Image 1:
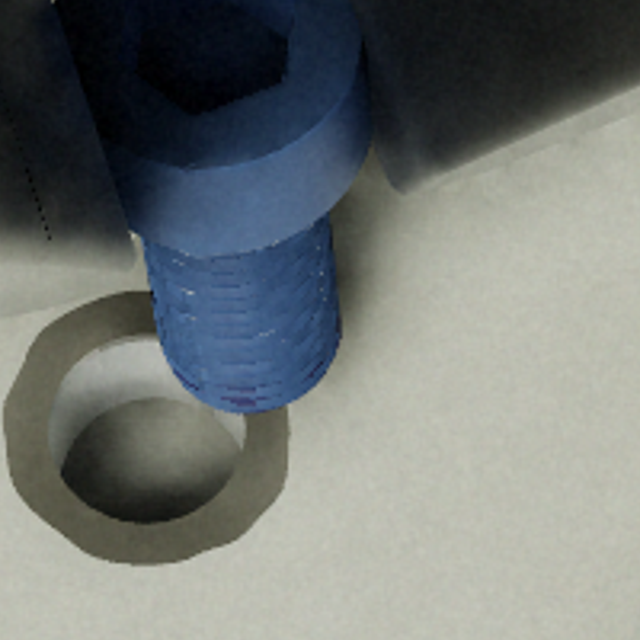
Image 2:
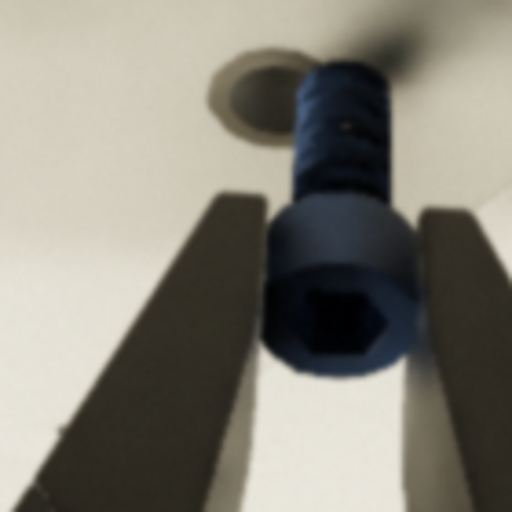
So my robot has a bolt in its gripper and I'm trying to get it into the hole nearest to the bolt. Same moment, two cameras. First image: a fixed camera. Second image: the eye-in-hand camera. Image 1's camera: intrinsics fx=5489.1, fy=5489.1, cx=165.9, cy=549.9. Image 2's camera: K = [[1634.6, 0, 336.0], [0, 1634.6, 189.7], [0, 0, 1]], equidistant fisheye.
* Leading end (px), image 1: x=250, y=330
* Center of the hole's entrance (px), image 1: x=146, y=428
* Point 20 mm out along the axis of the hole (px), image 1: x=128, y=291
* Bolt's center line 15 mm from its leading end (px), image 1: x=228, y=177
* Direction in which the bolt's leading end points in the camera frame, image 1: [0.07, 0.39, 0.92]
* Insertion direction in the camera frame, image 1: [0.03, 0.26, 0.96]
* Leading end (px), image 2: x=344, y=92
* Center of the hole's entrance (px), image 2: x=278, y=100
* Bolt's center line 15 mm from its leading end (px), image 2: x=341, y=206
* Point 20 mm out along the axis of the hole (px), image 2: x=265, y=278
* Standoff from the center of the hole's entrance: 1.0 mm
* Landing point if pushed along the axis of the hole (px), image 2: x=344, y=84
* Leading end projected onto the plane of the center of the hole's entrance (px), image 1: x=250, y=336

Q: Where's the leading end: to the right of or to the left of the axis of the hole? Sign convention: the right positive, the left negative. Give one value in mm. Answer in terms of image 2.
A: 5.8

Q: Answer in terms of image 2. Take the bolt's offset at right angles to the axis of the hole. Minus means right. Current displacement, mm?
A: -5.8 mm

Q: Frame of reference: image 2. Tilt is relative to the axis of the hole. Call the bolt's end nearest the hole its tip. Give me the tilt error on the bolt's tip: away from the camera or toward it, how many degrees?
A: Away from the camera, 8°

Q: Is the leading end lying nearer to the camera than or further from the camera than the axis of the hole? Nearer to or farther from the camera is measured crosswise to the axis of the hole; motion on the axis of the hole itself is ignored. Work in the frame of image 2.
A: Nearer

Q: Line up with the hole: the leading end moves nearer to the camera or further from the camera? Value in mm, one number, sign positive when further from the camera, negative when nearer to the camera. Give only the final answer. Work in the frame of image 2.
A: 2.5

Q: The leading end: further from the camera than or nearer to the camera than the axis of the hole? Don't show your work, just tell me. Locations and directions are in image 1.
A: Further

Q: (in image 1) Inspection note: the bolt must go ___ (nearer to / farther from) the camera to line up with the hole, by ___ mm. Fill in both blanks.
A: Nearer to, 3.8 mm
